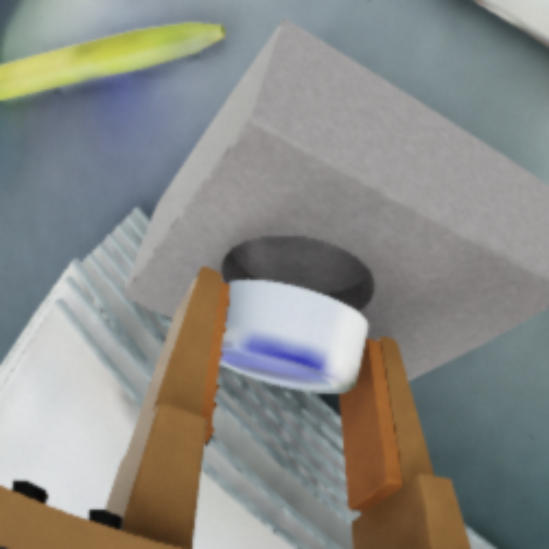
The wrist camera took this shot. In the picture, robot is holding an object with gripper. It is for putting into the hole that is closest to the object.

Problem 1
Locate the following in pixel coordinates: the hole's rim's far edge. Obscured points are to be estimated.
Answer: (291, 320)
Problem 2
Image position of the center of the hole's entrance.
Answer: (297, 283)
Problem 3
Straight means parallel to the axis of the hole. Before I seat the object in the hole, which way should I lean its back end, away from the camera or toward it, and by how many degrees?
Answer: Toward the camera, by 13 degrees.
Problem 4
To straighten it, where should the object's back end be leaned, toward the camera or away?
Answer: It should be leaned toward the camera.
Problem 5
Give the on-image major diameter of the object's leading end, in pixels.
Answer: 151 px
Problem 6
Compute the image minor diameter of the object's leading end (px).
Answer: 45 px
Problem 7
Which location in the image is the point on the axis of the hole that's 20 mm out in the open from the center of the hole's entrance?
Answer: (283, 367)
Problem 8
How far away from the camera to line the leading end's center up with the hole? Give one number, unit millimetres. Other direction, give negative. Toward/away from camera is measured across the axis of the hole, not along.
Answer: -0.3
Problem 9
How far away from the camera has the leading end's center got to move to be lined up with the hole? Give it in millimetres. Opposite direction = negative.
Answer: -0.3
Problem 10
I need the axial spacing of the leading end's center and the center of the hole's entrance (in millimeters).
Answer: 6.9 mm
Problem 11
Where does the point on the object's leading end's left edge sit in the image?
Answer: (220, 292)
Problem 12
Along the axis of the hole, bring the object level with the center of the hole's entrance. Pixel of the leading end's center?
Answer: (298, 284)
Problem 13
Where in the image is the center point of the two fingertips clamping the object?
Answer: (289, 330)
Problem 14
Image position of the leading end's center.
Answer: (293, 312)
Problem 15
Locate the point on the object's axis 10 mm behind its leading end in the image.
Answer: (281, 357)
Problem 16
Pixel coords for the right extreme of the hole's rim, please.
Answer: (373, 295)
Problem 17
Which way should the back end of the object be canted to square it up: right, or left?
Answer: It should be canted right.
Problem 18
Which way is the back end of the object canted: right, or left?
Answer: It's canted left.
